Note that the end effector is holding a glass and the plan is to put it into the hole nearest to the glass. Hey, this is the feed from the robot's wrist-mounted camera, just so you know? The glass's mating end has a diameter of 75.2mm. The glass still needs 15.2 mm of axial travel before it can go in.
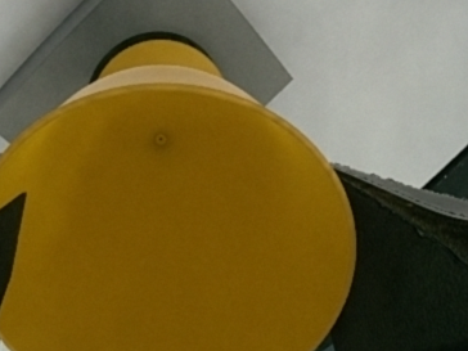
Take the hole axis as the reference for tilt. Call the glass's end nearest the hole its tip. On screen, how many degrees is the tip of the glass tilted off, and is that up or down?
8°, down
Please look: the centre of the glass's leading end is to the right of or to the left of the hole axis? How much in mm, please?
Left, 1 mm
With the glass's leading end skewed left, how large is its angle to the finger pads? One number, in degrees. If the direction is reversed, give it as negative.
-2
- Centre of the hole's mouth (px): (155, 100)
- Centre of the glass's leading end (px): (160, 109)
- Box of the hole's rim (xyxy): [86, 31, 220, 162]
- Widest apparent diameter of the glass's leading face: 137 px
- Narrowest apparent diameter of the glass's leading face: 133 px
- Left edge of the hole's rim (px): (86, 106)
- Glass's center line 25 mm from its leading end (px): (160, 120)
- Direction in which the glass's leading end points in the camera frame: [-0.03, -0.28, 0.96]
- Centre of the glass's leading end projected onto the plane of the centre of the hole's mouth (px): (154, 100)
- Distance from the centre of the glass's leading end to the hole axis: 1 mm
